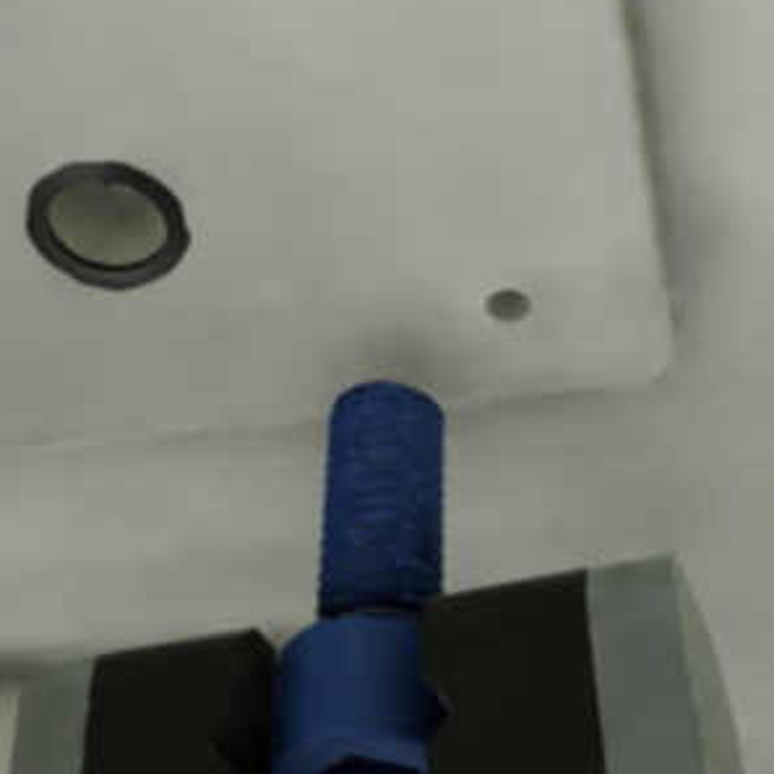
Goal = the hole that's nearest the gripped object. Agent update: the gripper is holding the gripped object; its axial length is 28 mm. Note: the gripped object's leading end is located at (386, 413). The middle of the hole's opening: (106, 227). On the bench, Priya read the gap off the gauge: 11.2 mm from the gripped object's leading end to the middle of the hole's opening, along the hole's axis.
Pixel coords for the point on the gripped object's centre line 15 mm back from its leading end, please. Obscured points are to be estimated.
(380, 596)
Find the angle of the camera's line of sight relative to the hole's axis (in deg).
43
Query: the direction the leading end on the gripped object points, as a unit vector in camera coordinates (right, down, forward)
[0.10, -0.70, 0.70]
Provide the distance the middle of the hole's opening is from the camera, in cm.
12.3 cm
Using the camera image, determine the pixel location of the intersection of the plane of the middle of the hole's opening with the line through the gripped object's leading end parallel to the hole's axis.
(392, 304)
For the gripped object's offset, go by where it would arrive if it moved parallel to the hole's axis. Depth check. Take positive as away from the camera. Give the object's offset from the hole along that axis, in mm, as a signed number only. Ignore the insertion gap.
+4
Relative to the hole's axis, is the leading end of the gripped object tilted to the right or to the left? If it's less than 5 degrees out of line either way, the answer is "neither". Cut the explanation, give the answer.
neither
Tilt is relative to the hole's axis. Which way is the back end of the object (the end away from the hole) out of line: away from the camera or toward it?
Away from the camera
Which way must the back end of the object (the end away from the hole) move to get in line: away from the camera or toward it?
Toward it
